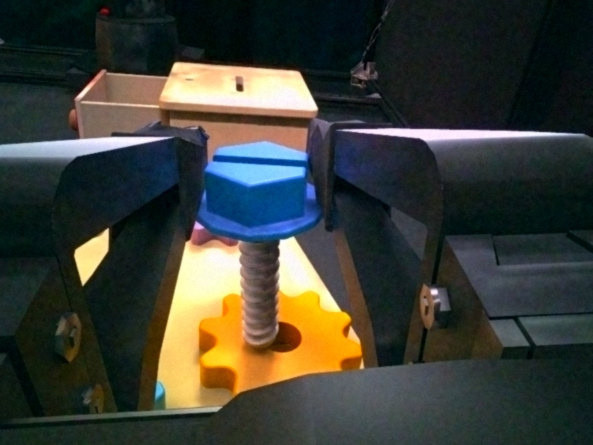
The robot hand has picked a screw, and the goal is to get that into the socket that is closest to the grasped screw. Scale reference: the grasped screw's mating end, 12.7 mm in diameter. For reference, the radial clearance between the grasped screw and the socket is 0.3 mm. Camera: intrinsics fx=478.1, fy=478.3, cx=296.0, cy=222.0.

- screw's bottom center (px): (260, 335)
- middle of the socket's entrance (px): (280, 336)
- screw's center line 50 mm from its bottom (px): (258, 193)
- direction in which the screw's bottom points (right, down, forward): [-0.03, 0.86, 0.51]
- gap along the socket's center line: 3.2 mm
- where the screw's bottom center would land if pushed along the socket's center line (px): (259, 342)
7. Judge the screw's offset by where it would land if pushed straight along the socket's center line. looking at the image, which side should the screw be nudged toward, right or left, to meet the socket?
right
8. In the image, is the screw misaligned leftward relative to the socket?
Yes
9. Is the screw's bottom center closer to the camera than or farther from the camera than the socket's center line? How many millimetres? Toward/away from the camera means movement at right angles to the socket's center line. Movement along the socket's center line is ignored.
closer, 3.7 mm
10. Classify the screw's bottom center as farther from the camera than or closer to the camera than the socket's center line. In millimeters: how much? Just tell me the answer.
closer, 3.7 mm
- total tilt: 4°
